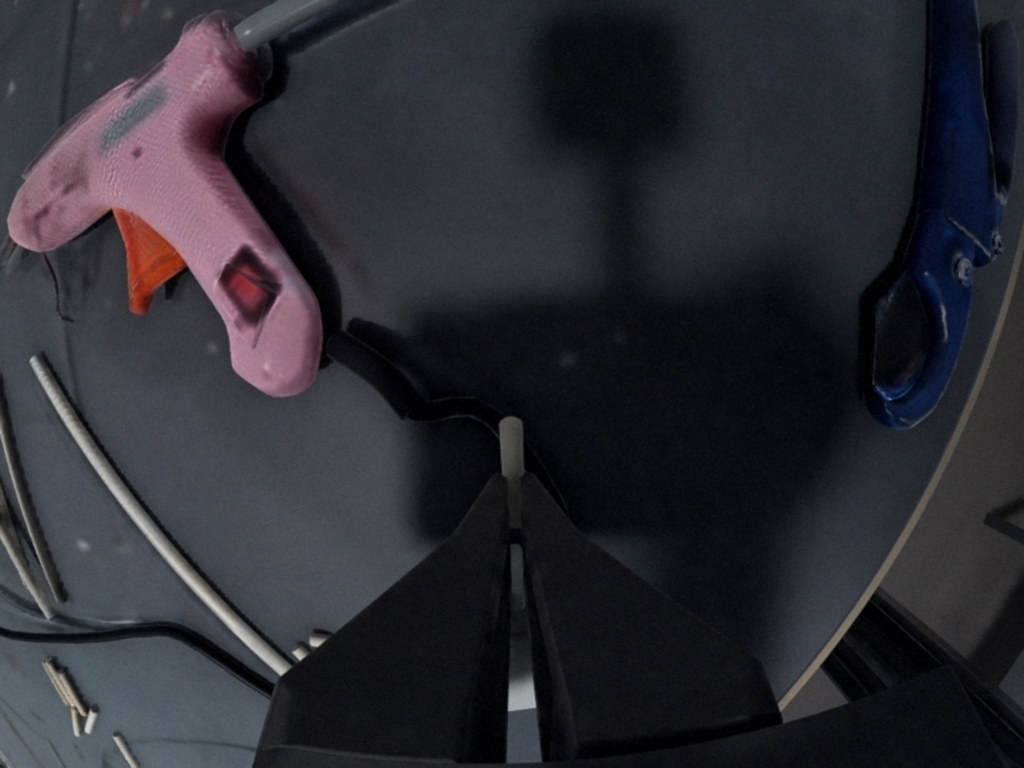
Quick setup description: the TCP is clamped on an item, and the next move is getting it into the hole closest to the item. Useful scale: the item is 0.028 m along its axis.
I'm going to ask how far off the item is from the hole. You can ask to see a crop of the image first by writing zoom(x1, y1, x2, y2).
zoom(420, 410, 710, 700)
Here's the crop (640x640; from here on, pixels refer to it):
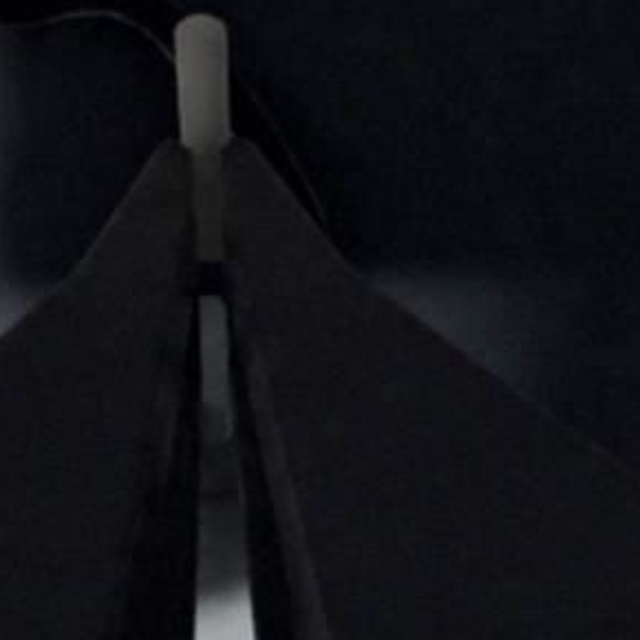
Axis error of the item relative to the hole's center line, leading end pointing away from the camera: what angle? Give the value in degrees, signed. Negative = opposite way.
20
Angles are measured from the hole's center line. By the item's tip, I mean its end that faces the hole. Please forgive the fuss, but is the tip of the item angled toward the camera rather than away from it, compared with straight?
No
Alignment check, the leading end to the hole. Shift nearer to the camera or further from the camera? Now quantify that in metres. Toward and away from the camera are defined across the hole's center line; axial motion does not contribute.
nearer, 0.0036 m
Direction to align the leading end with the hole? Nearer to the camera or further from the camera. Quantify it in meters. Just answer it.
nearer, 0.0036 m
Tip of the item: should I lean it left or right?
Left.
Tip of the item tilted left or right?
Right
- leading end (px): [210, 250]
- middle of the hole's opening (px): [192, 422]
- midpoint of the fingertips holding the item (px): [207, 186]
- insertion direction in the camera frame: [-0.10, 0.98, 0.15]
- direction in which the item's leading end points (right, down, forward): [0.04, 0.88, 0.47]
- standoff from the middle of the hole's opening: 0.0195 m
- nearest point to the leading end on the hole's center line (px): [210, 264]
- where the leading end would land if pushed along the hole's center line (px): [192, 405]
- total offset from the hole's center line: 0.0036 m
